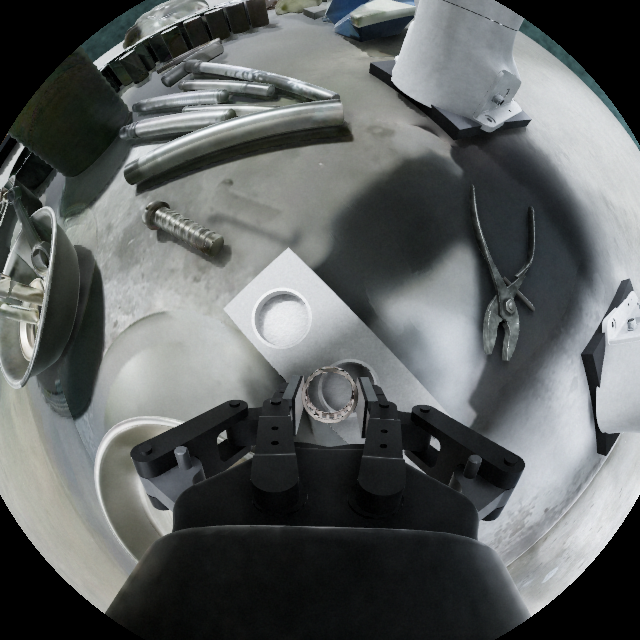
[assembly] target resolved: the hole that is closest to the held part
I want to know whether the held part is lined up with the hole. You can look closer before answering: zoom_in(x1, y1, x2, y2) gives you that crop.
zoom_in(240, 290, 420, 470)
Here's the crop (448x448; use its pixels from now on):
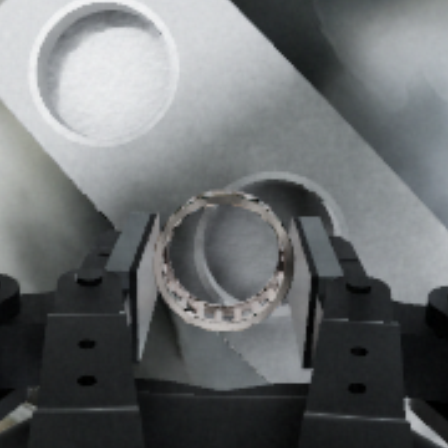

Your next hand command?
Shift the held part 13 mm right. Then push it straight in.
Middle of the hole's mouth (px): [272, 249]
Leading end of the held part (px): [223, 252]
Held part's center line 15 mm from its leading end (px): [223, 262]
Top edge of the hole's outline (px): [272, 179]
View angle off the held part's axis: 9°
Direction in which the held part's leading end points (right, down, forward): [0.04, 0.12, 0.99]

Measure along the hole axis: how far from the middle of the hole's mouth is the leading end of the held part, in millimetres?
Hard to tell from nearly end-on: roughly 0 to 16 mm. A side view would help.
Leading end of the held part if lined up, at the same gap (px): [273, 251]
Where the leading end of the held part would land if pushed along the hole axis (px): [223, 250]
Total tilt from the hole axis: 0°
